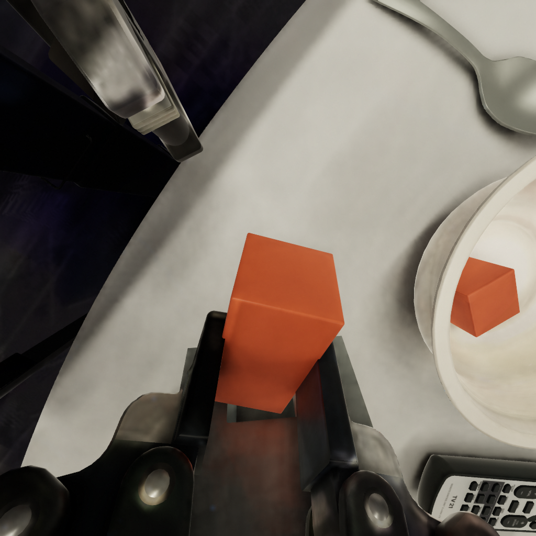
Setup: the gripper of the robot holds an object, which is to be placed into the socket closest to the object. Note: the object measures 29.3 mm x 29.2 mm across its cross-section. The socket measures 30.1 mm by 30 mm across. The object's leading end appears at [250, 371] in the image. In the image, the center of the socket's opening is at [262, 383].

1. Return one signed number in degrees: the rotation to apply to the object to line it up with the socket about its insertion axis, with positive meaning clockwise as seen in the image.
-9
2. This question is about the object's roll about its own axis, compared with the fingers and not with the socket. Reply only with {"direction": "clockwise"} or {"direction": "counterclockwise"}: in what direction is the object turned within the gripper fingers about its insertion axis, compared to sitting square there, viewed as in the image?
{"direction": "clockwise"}
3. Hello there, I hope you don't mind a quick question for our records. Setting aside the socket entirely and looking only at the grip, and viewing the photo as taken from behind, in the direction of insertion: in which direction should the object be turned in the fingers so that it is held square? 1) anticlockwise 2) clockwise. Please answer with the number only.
1
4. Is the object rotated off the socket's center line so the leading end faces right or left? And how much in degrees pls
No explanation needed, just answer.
15 degrees left
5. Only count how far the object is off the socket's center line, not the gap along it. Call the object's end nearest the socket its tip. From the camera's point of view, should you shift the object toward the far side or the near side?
The near side
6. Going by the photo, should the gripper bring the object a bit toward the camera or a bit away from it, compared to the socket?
A bit toward the camera, 2.1 mm.
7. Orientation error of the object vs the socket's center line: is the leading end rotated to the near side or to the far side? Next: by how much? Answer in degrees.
5 degrees to the far side
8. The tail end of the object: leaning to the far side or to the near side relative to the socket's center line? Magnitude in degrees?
5 degrees to the near side
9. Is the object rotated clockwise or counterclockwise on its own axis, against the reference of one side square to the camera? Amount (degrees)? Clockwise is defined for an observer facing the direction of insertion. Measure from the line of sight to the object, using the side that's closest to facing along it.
13 degrees counterclockwise
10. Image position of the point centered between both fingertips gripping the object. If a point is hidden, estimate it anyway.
[265, 337]
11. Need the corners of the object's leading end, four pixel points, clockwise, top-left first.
[223, 336], [284, 349], [281, 414], [207, 400]
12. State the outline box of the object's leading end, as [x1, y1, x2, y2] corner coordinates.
[207, 336, 284, 414]
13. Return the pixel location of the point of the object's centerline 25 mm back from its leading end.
[263, 339]
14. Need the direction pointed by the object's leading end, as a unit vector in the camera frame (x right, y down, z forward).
[-0.24, 0.73, 0.64]
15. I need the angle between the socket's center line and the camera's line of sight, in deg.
28
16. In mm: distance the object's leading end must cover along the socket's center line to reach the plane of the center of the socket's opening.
7.0 mm
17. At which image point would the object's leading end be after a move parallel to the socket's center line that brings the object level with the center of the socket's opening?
[251, 380]
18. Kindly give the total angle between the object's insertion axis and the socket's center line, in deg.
16
